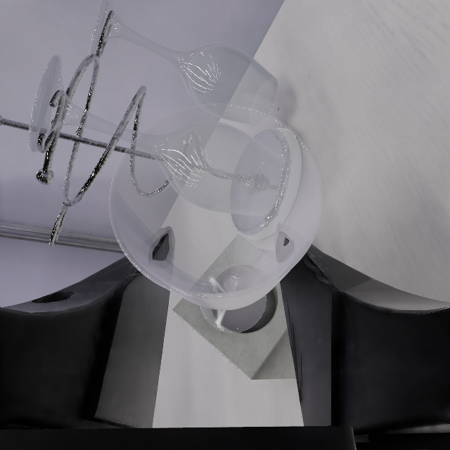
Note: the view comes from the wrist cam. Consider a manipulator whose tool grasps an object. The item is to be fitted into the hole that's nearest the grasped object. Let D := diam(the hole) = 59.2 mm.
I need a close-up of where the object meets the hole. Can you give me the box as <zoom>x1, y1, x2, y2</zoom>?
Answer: <zoom>110, 140, 370, 400</zoom>
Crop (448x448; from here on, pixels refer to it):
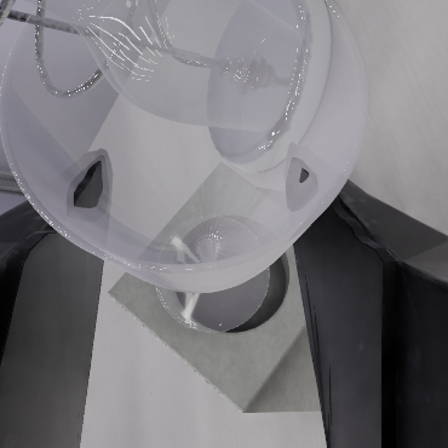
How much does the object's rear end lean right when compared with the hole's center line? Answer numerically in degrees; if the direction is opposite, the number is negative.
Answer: 0
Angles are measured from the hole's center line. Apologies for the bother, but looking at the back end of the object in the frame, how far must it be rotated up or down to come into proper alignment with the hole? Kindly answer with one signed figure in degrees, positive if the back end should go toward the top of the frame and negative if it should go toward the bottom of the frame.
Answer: +5°
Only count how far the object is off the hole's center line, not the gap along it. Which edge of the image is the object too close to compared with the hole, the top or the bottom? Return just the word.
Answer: bottom
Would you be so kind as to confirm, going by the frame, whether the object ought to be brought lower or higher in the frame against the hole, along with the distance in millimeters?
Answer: Higher, 2 mm
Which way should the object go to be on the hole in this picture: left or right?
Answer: right
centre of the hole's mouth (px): [230, 271]
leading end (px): [211, 271]
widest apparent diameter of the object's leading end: 117 px
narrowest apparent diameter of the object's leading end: 115 px
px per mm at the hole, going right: 2.0
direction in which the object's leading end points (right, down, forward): [0.04, 0.35, 0.94]
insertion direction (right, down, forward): [0.05, 0.43, 0.90]
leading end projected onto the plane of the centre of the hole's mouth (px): [211, 275]
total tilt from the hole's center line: 5°
